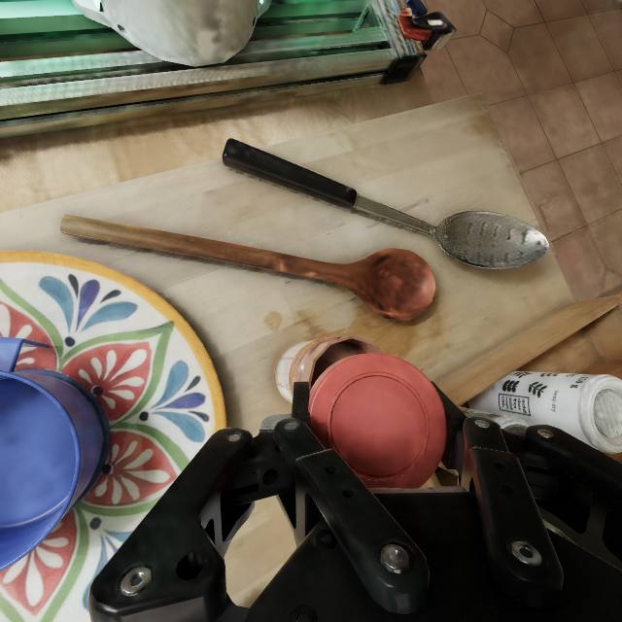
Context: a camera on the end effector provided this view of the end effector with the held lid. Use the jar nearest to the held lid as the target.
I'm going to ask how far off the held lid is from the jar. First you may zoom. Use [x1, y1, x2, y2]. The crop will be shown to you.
[240, 260, 510, 530]
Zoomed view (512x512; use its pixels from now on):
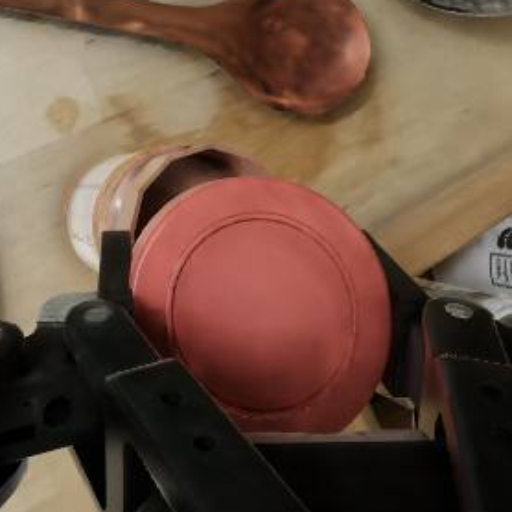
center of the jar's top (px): (214, 232)
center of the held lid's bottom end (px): (243, 300)
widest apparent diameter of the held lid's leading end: 255 px
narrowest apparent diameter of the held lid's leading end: 238 px
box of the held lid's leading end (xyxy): [123, 178, 362, 431]
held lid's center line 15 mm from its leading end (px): (257, 308)
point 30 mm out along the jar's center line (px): (262, 240)
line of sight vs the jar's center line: 22 degrees
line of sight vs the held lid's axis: 13 degrees
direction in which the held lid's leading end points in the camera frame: [-0.03, 0.20, 0.98]
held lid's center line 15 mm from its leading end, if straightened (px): (273, 311)
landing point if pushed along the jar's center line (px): (198, 283)
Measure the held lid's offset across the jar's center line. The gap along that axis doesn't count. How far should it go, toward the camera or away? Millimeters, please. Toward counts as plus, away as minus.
-1 mm
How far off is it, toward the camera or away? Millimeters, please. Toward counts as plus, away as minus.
+1 mm
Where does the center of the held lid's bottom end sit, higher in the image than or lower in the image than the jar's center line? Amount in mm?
lower, 14 mm
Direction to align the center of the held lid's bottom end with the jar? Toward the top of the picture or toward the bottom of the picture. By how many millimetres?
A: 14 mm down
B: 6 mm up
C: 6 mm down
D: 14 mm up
D
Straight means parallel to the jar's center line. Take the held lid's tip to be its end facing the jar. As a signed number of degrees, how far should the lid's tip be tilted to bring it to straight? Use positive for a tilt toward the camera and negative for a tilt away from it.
+14°
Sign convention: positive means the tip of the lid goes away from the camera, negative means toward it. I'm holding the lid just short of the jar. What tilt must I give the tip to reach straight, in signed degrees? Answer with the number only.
-14
